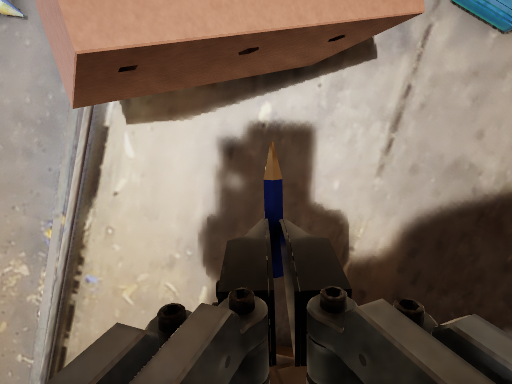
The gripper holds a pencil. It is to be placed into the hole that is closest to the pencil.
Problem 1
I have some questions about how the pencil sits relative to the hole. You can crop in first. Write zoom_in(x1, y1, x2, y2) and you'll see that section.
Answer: zoom_in(100, 0, 390, 290)
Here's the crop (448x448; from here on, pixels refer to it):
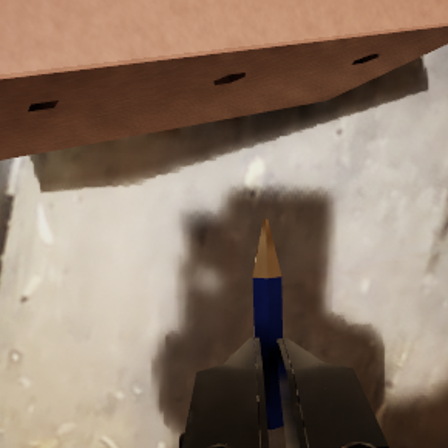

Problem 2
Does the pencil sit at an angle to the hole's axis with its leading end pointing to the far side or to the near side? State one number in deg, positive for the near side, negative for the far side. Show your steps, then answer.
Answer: If it were straight, the pencil would be seen about 93° from end-on
It's seen about 94° from end-on
Its rear end leans 94 - 93 = 1° to the far side, so its leading end points to the near side
Answer: 1

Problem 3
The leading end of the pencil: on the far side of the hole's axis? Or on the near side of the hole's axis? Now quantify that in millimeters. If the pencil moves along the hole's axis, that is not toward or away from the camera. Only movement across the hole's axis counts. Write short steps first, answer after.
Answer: Leading end at [265, 219], hole at [229, 79]
Gap along the axis ≈ 34.5 mm
Pushed straight in, it lands at [228, 69]
Its miss has a component of 9.4 px to the near side
Scale that way ≈ 0.96 px/mm
Offset = 9.4 / 0.96 = 9.8 mm
Answer: 9.8 mm to the near side

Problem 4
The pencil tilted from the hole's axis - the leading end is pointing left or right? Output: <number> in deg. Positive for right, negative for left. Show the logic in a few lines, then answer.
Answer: Leading end at [265, 219]
50 mm back along its center line: [269, 415]
If it were straight, that would be at [314, 412]
The difference has a component of 43.7 px left
At about 3.93 px/mm, that's 43.7 / 3.93 = 11.1 mm
Its rear end leans asin(11.1 / 50) = 13° that way, so its leading end points right
Answer: 13
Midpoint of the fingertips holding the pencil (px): [267, 346]
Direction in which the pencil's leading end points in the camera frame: [-0.03, -0.98, -0.21]
